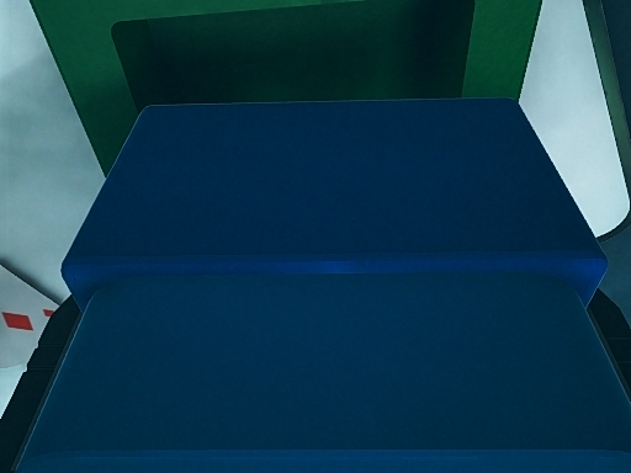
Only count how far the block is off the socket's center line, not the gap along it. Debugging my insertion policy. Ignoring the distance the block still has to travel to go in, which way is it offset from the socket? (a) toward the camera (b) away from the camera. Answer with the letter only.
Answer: b

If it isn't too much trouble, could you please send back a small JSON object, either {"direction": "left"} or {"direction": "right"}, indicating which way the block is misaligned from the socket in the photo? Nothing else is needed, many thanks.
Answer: {"direction": "right"}

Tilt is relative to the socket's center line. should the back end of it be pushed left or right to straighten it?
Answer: right

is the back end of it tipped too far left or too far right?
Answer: left

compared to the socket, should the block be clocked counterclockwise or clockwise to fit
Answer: counterclockwise

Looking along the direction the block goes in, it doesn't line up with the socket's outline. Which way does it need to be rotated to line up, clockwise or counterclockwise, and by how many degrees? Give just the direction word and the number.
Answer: counterclockwise 2
